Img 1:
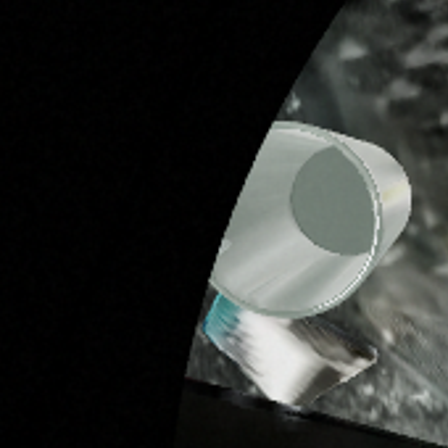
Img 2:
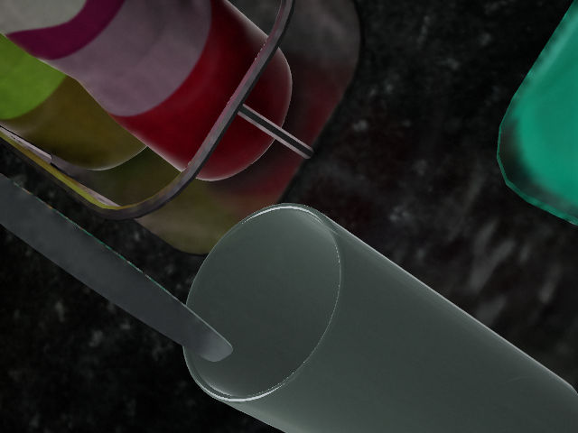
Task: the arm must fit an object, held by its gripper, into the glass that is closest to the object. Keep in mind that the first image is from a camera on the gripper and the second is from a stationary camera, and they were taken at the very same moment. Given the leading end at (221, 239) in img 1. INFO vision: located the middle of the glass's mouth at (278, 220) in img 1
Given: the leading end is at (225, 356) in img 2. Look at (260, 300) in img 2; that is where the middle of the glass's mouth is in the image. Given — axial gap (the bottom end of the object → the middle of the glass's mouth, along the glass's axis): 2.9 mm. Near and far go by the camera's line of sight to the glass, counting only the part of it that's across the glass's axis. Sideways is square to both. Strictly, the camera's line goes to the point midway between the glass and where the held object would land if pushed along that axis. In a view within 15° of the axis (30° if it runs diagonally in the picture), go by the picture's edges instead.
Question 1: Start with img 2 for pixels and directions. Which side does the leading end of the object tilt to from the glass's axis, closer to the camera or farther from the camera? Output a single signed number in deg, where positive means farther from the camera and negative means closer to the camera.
-3

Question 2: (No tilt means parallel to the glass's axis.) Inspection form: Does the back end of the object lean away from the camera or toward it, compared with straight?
The back end leans 3° away from the camera.

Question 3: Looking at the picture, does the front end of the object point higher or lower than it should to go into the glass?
lower
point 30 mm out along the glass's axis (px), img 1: (252, 229)
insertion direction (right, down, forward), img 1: [0.47, -0.03, 0.88]
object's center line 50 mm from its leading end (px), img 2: (117, 285)
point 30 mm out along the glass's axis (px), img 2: (197, 265)
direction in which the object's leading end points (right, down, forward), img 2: [0.62, 0.46, 0.63]
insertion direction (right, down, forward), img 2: [0.63, 0.38, 0.68]
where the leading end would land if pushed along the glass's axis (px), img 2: (231, 359)
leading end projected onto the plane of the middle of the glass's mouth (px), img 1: (223, 238)
